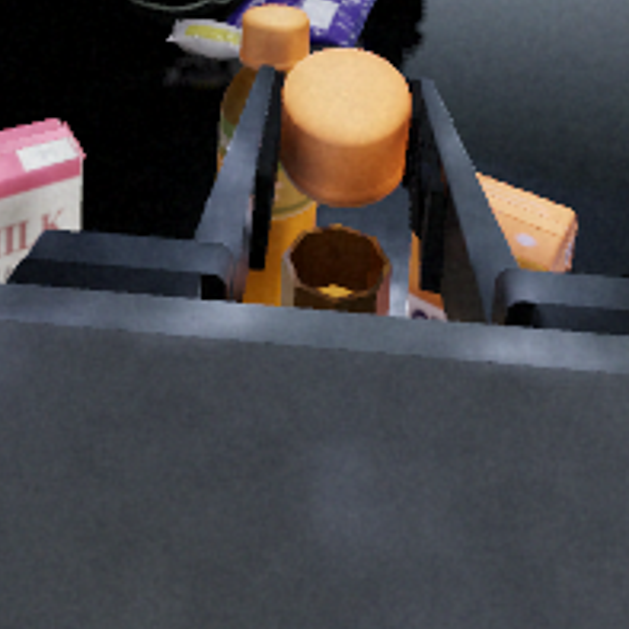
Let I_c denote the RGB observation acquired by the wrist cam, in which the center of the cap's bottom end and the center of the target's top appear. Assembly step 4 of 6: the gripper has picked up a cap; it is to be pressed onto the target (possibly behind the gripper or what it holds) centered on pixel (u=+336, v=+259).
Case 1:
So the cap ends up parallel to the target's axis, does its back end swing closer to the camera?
No
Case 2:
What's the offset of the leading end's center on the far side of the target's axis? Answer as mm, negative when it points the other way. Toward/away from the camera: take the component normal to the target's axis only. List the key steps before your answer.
Leading end at (342, 150), target at (336, 259)
Gap along the axis ≈ 23.0 mm
Pushed straight on, it lands at (336, 239)
Its miss has a component of 19.5 px farther from the camera
Scale that way ≈ 2.87 px/mm
Offset = 19.5 / 2.87 = 6.8 mm
Final answer: 6.8
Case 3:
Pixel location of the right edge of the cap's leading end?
(406, 156)
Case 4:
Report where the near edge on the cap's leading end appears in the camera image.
(338, 207)
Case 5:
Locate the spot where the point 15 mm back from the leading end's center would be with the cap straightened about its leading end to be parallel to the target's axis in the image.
(346, 90)
